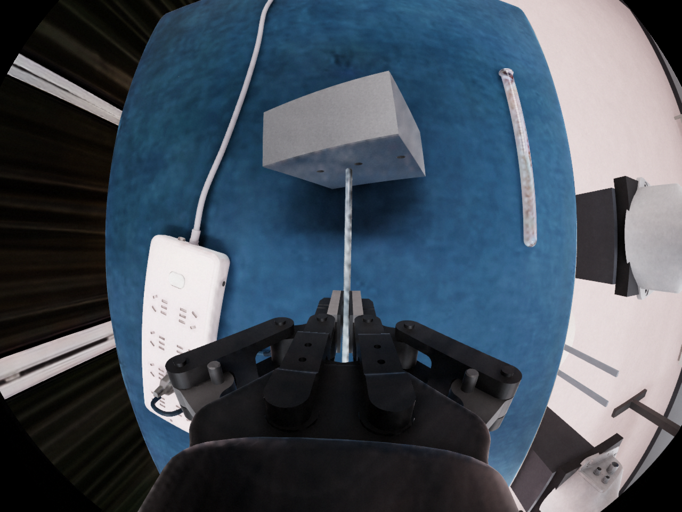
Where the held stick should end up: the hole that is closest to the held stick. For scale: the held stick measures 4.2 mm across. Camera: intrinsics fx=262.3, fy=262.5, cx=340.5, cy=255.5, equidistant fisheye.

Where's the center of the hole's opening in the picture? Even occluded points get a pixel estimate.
x=358, y=163

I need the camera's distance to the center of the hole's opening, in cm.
17.5 cm

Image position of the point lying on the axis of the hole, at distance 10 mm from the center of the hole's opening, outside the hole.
x=359, y=178

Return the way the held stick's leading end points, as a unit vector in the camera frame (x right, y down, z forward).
[0.02, -1.00, 0.01]

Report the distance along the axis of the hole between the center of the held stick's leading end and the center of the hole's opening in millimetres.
3.8 mm

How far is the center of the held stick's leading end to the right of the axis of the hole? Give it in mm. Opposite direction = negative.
-6.2

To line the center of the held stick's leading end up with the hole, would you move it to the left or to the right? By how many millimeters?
right, 6.2 mm

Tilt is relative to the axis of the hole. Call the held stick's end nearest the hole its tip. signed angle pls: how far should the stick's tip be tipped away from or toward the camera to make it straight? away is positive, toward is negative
-4°

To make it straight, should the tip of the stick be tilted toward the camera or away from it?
The tip should be tilted 4° toward the camera.

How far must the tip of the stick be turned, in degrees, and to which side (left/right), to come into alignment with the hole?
4 degrees, left

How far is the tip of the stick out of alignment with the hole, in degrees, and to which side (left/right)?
4 degrees, right

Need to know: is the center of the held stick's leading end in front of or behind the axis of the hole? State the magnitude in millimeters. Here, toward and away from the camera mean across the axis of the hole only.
Can't tell exactly from this view: somewhere between 8.0 mm in front and 2.0 mm behind. A closer look or another angle would help.

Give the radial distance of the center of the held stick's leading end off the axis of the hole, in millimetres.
7.1 mm
